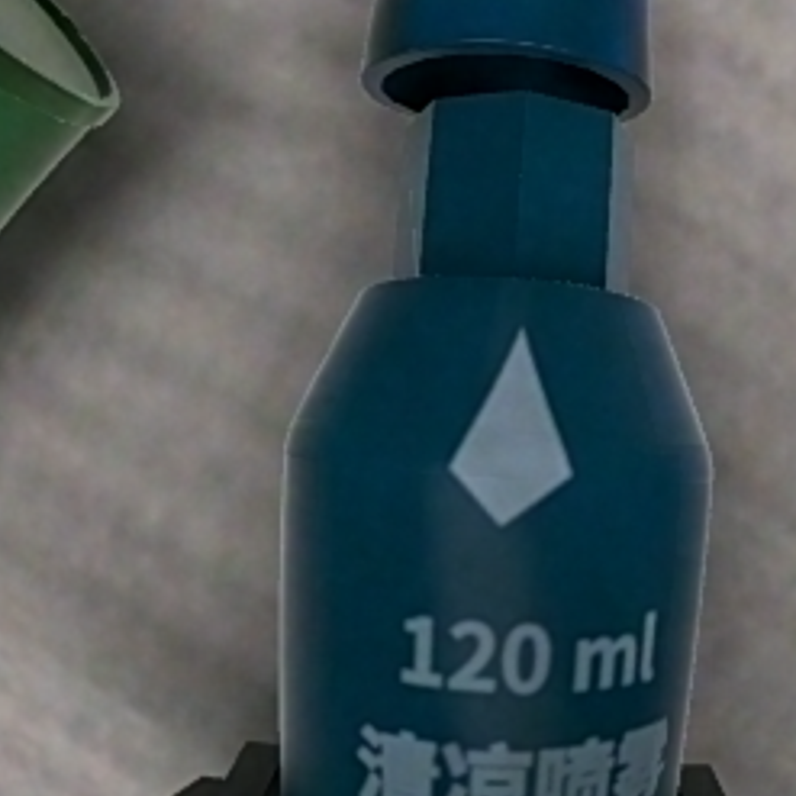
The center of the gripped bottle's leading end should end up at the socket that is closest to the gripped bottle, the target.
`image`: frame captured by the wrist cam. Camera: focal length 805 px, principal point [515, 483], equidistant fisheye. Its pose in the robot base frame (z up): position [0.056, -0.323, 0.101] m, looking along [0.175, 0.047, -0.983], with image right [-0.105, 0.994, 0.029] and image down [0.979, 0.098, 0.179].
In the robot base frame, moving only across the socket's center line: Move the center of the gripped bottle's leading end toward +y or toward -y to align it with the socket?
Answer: -y
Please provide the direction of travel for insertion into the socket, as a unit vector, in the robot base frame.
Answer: [-1.00, -0.04, 0.00]
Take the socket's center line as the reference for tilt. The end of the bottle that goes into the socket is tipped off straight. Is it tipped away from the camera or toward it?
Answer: away
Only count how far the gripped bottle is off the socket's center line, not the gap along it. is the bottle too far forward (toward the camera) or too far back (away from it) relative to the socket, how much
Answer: too far back, 2.5 mm
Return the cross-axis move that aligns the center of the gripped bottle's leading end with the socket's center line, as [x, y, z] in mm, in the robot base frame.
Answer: [0.1, -1.8, 2.5]
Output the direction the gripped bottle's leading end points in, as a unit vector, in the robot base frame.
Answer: [-0.99, -0.04, -0.10]
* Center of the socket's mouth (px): [505, 95]
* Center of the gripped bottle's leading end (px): [520, 134]
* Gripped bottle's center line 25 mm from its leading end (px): [504, 374]
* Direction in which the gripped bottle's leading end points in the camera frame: [0.07, -0.99, -0.08]
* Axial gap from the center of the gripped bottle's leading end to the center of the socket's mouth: 3.4 mm
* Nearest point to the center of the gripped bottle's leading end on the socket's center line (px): [503, 127]
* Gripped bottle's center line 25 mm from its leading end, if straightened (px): [503, 374]
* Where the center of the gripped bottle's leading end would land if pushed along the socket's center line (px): [522, 103]
